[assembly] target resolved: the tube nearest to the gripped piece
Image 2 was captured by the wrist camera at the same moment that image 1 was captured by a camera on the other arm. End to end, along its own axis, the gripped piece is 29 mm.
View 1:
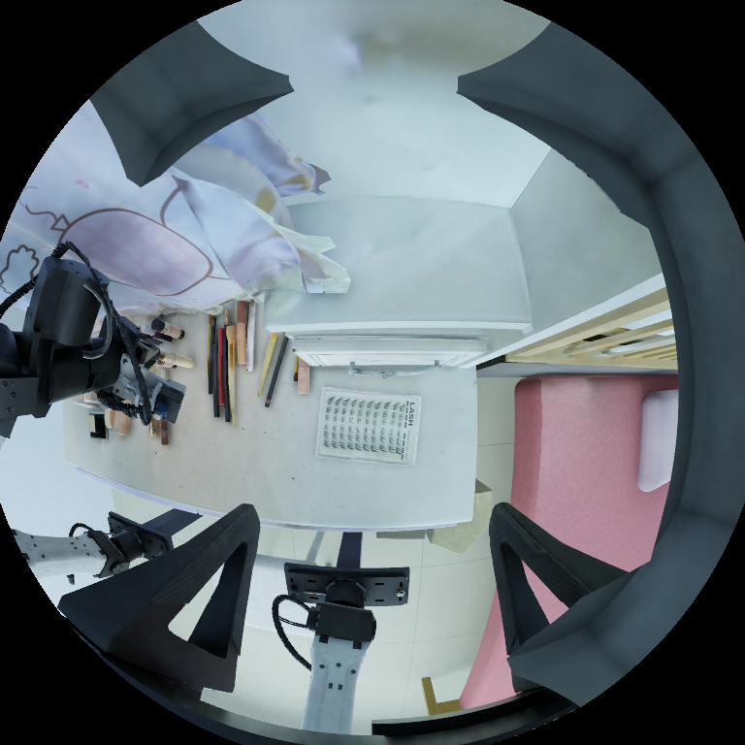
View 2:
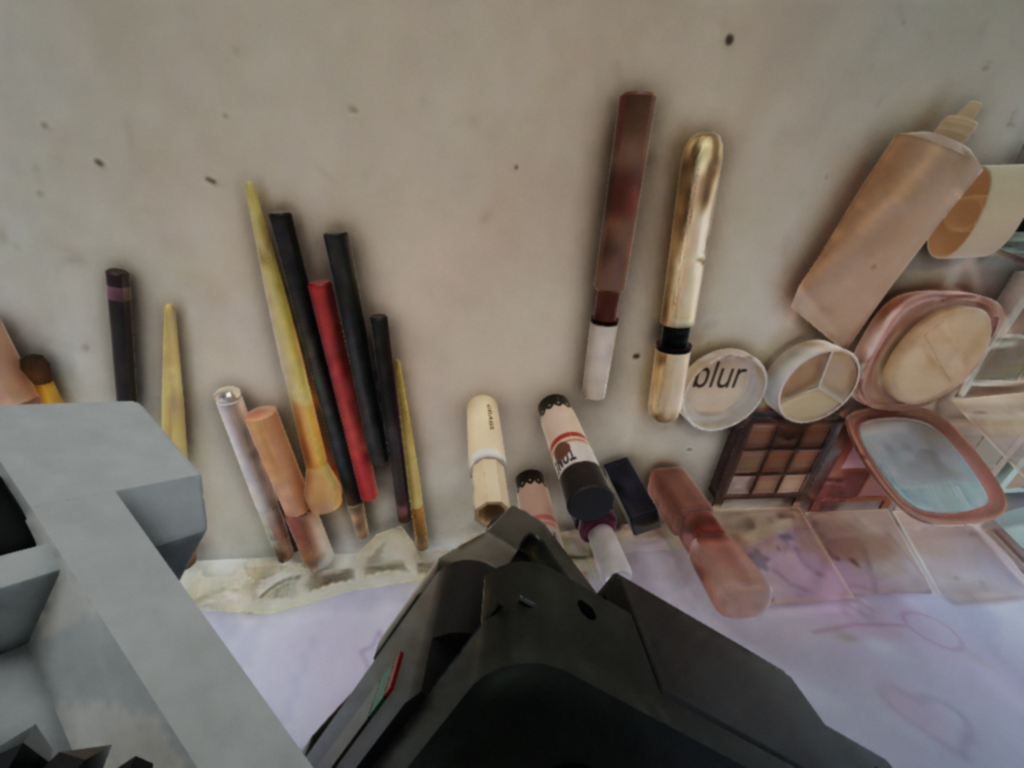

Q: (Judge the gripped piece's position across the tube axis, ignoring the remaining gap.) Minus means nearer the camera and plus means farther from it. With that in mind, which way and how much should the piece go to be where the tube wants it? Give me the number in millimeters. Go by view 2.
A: -2.9 mm

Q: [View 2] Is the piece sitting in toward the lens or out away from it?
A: out

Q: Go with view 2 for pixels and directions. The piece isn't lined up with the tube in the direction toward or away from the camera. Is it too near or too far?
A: Too far

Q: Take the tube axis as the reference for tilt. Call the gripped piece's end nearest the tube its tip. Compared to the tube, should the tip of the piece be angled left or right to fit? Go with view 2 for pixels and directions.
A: Right.

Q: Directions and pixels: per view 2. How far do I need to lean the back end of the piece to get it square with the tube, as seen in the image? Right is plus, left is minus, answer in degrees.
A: -12.2°

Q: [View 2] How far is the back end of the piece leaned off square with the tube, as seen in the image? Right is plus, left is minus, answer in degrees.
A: 12.2°

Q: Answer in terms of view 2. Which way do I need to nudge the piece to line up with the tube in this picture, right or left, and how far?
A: Left, 5.6 mm
